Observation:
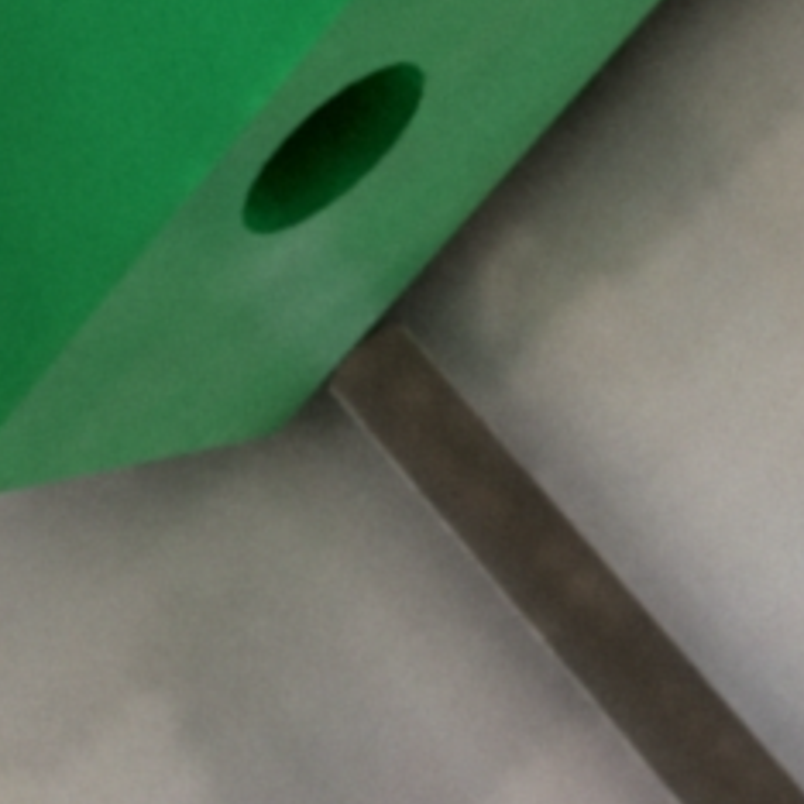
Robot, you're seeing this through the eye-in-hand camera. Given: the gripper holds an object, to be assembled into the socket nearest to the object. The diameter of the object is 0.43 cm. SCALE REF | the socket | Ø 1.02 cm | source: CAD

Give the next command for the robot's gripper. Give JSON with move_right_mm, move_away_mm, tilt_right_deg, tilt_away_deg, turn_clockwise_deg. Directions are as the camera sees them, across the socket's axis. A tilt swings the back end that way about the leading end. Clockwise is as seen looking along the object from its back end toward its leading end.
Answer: {"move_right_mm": 5.1, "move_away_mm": -6.7, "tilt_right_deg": 1, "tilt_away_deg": 4, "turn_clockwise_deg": 0}

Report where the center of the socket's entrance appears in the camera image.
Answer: (334, 150)

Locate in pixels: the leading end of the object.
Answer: (368, 358)

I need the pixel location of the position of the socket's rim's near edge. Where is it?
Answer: (307, 115)

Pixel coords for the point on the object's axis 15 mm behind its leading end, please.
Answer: (581, 609)

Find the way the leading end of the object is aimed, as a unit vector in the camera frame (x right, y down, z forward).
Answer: [-0.62, -0.71, 0.34]

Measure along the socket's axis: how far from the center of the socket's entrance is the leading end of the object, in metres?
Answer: 0.0061 m

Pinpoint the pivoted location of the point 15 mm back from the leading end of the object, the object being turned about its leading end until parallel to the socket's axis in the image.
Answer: (589, 606)

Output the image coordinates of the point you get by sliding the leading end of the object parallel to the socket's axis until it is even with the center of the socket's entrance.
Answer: (284, 264)
